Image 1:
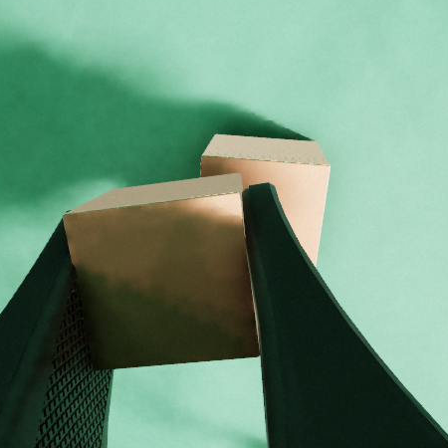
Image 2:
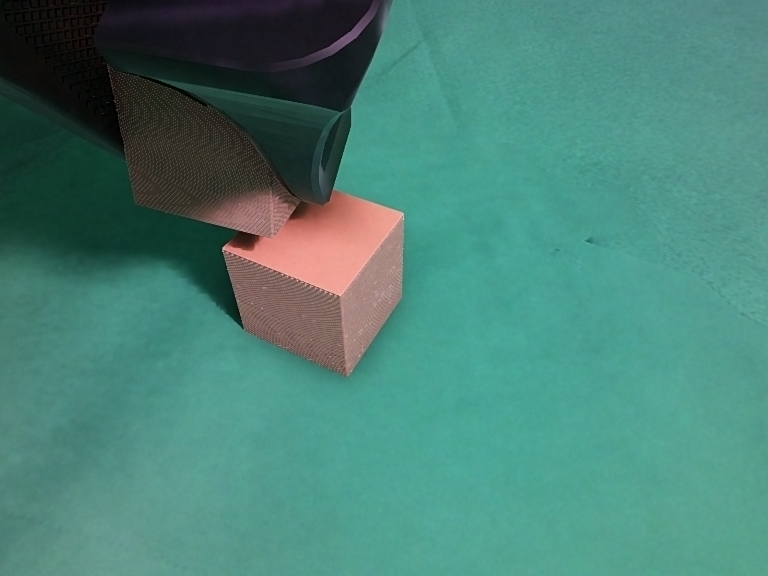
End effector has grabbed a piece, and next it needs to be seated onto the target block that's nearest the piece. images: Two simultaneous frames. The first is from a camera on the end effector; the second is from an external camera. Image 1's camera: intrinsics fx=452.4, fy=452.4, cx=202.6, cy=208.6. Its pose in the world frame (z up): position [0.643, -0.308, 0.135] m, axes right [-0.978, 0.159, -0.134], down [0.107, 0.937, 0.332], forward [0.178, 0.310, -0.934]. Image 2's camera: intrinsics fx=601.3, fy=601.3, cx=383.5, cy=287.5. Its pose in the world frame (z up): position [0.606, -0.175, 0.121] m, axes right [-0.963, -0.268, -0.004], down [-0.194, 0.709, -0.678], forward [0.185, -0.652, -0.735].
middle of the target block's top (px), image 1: [259, 218]
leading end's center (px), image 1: [184, 242]
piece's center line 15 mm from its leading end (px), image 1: [174, 261]
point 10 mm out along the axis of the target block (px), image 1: [258, 234]
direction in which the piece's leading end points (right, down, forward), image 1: [0.09, -0.19, 0.98]
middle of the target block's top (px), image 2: [315, 229]
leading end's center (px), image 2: [235, 187]
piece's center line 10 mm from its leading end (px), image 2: [232, 145]
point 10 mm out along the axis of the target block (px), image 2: [311, 195]
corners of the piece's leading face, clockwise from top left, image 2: [134, 205], [204, 143], [323, 171], [273, 239]
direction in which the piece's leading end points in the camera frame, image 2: [-0.10, 0.76, 0.65]
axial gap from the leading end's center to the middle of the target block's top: 9.0 mm
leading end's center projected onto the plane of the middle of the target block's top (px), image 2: [242, 218]
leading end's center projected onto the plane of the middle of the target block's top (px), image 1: [190, 228]
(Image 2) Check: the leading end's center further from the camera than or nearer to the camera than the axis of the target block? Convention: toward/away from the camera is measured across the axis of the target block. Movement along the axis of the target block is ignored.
further
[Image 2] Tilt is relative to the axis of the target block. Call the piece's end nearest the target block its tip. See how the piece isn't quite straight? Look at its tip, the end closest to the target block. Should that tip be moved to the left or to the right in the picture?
Right
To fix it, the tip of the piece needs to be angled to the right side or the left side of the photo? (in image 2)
It needs to be angled to the right side.
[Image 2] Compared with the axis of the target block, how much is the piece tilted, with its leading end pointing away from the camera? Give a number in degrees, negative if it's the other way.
-5
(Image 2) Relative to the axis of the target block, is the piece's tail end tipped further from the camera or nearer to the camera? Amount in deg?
further, 5 degrees
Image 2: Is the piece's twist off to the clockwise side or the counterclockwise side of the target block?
counterclockwise
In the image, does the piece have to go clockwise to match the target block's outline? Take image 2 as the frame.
Yes.
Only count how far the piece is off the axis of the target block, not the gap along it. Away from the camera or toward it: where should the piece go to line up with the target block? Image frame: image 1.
Toward it
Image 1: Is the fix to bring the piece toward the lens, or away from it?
Toward the lens, 7.1 mm.
